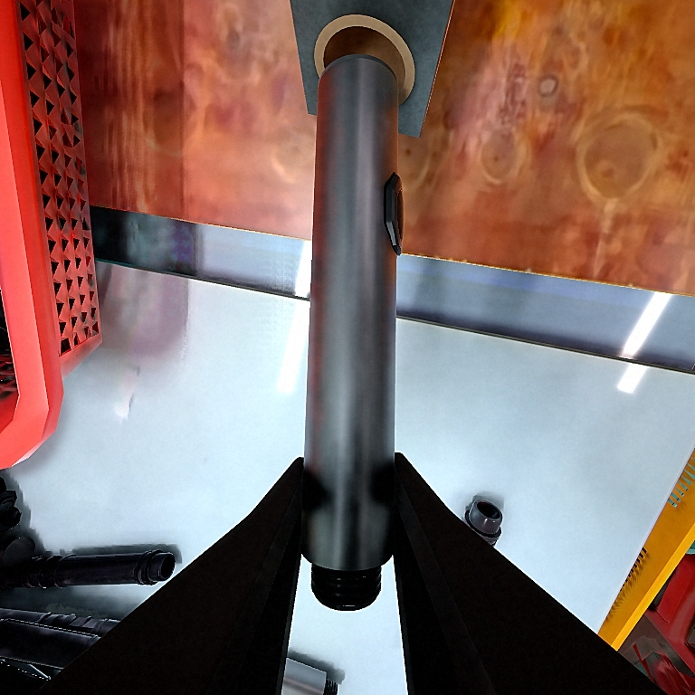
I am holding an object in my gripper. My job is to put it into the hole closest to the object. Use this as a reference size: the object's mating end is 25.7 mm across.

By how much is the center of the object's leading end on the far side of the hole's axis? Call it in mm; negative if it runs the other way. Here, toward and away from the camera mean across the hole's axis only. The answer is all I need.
0
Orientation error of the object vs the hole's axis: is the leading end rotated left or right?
Left
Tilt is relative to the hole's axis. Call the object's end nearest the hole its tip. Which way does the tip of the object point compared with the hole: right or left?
Left
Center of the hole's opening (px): [363, 71]
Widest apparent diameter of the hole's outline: 88 px
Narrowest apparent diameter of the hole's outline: 73 px
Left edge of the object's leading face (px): [318, 82]
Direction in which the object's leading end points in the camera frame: [0.03, -0.99, 0.11]
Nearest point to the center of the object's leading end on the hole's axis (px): [358, 89]
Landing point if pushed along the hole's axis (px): [363, 71]
